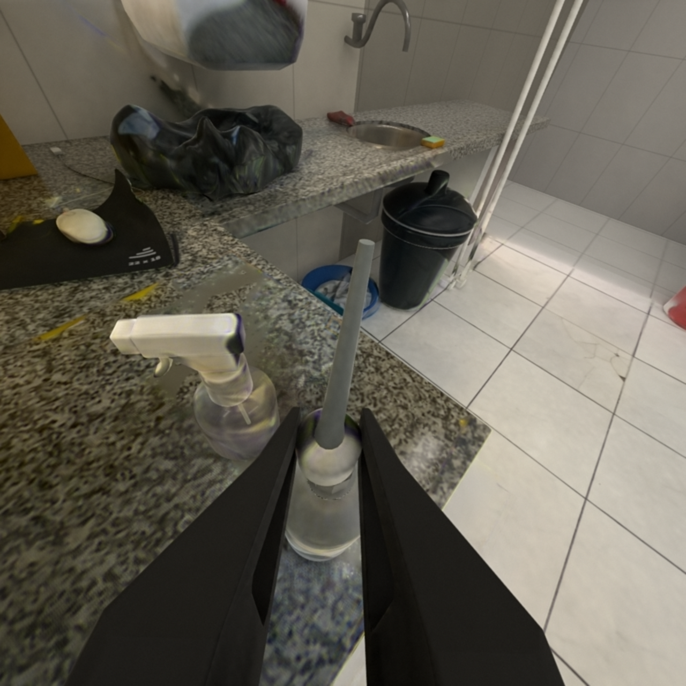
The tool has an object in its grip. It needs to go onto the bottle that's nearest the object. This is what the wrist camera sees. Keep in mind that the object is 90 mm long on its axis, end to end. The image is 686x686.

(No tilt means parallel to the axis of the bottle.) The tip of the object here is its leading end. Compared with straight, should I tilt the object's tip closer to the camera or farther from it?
Closer to the camera.
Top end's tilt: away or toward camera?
toward
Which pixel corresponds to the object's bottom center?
[327, 453]
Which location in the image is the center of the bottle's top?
[333, 461]
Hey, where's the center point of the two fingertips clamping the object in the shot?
[330, 417]
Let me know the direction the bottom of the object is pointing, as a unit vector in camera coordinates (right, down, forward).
[-0.08, 0.59, 0.80]
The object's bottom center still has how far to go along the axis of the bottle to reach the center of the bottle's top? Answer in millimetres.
10 mm
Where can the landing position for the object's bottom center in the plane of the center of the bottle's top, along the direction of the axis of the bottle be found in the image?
[326, 460]
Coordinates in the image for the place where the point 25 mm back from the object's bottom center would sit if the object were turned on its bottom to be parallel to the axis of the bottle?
[331, 428]
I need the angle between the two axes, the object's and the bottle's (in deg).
4
